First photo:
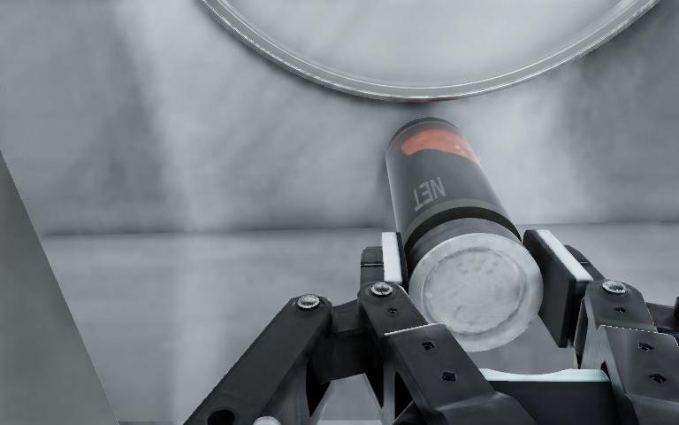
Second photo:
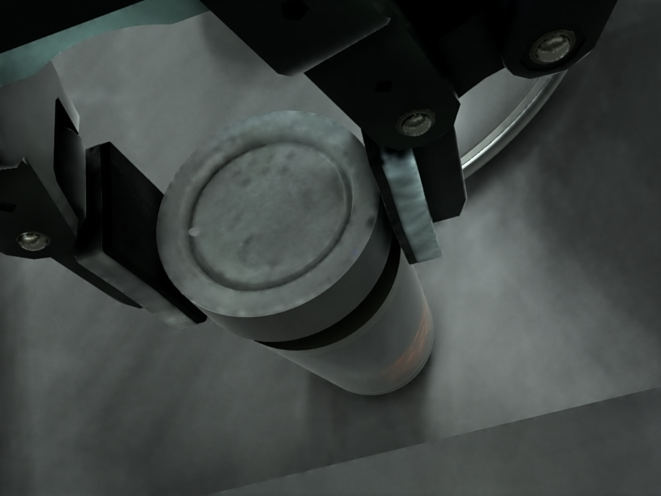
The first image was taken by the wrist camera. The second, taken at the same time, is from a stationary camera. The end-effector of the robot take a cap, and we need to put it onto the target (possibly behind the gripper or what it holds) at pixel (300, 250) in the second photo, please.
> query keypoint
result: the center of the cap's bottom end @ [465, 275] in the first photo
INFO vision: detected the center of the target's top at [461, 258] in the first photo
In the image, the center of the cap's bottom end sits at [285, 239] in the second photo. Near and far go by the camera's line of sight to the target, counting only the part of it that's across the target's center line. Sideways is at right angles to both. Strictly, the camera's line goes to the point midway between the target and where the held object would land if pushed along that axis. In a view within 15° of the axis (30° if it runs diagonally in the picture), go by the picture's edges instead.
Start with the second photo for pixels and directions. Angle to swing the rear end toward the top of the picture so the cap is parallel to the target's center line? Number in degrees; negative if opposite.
-9
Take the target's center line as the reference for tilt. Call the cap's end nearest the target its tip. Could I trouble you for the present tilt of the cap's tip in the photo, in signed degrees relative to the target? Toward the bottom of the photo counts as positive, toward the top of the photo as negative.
+9°
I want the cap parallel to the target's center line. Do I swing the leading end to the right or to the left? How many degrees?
left, 2 degrees
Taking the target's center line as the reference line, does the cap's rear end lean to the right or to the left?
left
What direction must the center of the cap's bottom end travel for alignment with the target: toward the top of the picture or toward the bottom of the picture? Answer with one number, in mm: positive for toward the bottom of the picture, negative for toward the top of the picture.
-1
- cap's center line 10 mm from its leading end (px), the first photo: [472, 291]
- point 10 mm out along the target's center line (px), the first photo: [467, 276]
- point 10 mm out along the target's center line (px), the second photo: [286, 234]
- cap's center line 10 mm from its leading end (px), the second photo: [267, 213]
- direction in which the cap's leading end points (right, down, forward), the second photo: [0.26, 0.45, 0.86]
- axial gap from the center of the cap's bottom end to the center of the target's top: 9 mm
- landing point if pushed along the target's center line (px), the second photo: [299, 253]
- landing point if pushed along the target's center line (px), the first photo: [460, 259]
